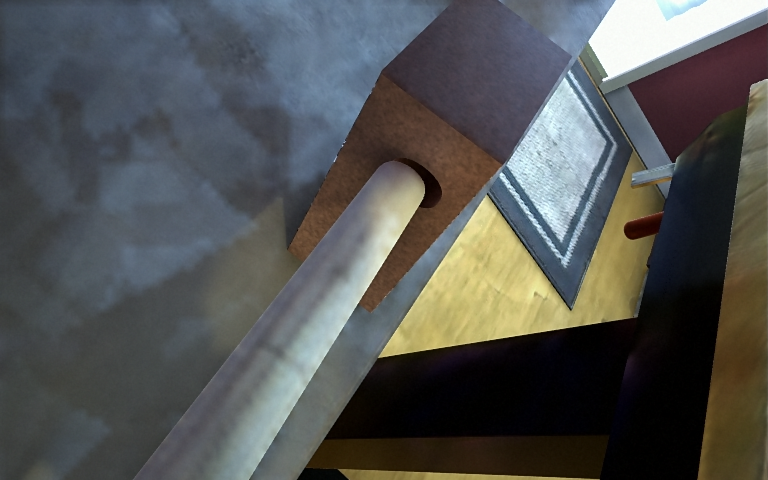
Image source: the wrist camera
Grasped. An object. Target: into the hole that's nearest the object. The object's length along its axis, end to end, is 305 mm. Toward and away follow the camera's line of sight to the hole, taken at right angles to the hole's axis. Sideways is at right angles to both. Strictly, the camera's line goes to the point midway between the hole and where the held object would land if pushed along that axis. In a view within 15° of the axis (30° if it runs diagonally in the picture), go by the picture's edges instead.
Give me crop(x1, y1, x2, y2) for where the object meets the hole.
crop(310, 90, 490, 270)
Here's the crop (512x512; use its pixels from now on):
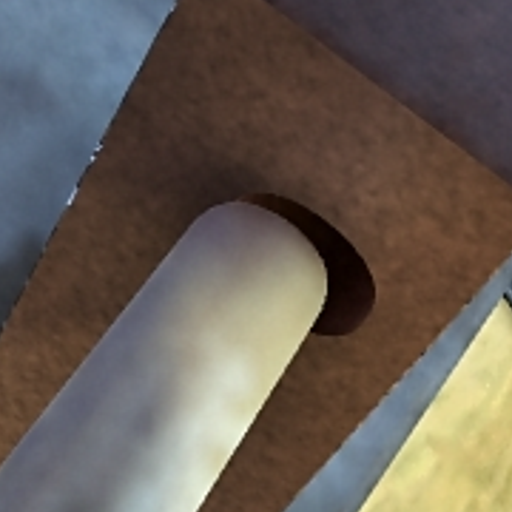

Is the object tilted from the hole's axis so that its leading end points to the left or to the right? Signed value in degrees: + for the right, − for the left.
-3

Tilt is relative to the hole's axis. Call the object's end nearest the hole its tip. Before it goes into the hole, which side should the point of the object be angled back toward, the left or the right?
It should be angled back toward the right.

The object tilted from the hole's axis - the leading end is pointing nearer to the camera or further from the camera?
further

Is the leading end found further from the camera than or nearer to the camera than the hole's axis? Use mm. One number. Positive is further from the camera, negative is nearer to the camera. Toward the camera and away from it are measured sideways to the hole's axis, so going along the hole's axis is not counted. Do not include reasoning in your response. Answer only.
-1.5

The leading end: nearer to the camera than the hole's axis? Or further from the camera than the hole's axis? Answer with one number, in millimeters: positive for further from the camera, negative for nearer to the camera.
-1.5
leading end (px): [271, 246]
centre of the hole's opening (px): [296, 266]
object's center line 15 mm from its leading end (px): [194, 357]
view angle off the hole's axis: 45°
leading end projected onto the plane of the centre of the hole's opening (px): [279, 235]
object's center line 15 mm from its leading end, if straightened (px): [172, 370]
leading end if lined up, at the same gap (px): [287, 276]
